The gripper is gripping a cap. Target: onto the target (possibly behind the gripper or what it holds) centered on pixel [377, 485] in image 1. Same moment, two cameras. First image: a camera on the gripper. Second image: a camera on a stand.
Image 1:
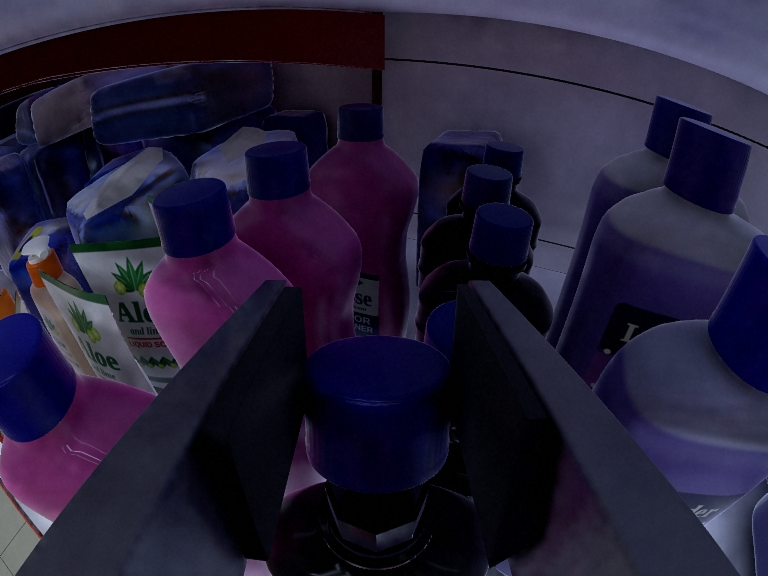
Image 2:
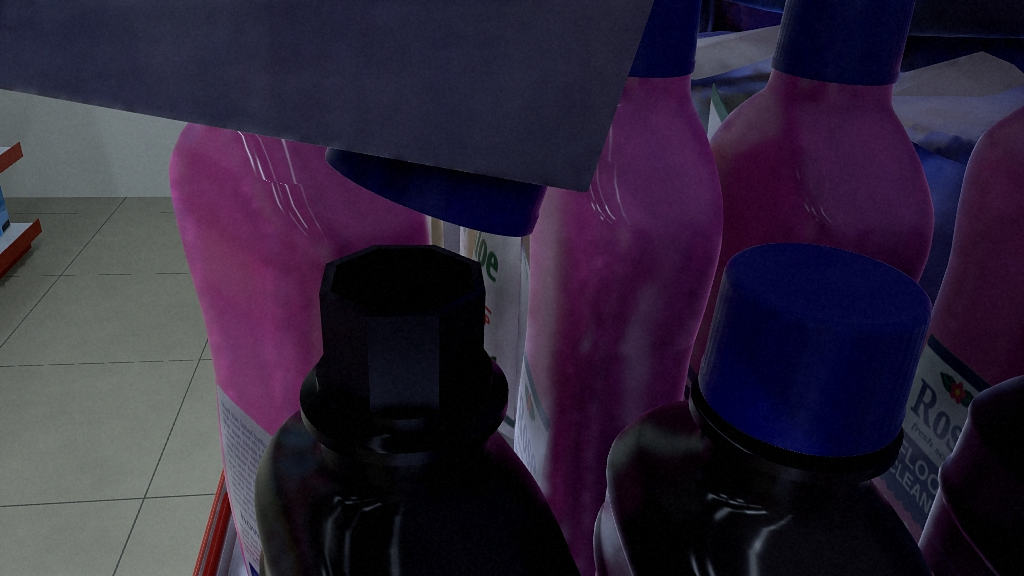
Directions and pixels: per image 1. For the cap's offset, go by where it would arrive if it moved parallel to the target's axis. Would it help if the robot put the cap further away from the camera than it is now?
No
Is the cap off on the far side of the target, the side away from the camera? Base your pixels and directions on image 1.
Yes
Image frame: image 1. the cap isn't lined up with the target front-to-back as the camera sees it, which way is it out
back, away from the camera
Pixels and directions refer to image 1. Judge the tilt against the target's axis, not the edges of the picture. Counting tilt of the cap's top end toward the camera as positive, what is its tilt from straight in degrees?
-21°
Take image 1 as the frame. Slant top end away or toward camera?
toward
